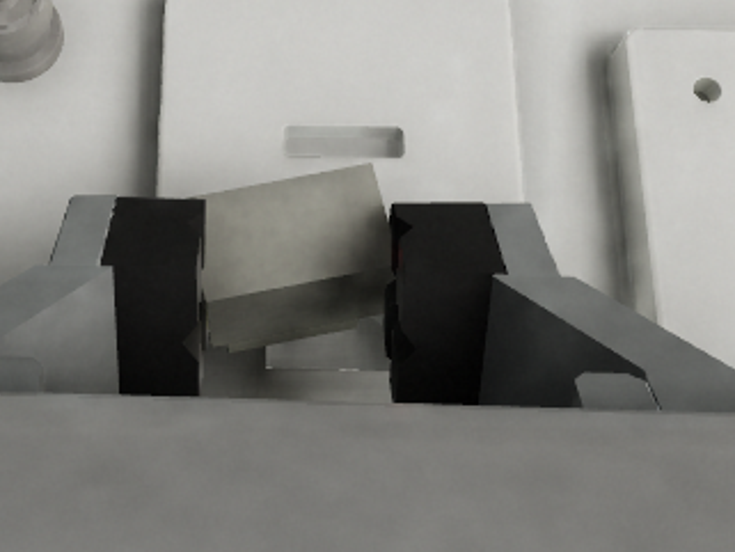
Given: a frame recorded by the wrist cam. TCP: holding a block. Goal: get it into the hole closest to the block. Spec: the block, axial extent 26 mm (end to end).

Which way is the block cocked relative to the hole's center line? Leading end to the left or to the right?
Right

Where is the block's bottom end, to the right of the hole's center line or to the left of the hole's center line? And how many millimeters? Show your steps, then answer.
Leading end at [285, 310], hole at [339, 330]
Gap along the axis ≈ 4.4 mm
Pushed straight in, it lands at [284, 319]
Its miss has a component of 55.9 px to the left
Scale that way ≈ 7.77 px/mm
Offset = 55.9 / 7.77 = 7.2 mm
So: Left, 7.2 mm

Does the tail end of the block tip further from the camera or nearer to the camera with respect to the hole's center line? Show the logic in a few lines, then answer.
Leading end at [285, 310]
20 mm back along its center line: [289, 252]
If it were straight, that would be at [293, 261]
The difference has a component of 8.2 px further from the camera
At about 8.48 px/mm, that's 8.2 / 8.48 = 1.0 mm
Its tail end leans asin(1.0 / 20) = 3° that way, so its leading end points nearer to the camera
So: Further

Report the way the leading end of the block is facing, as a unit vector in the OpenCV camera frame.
[0.06, 0.42, 0.90]
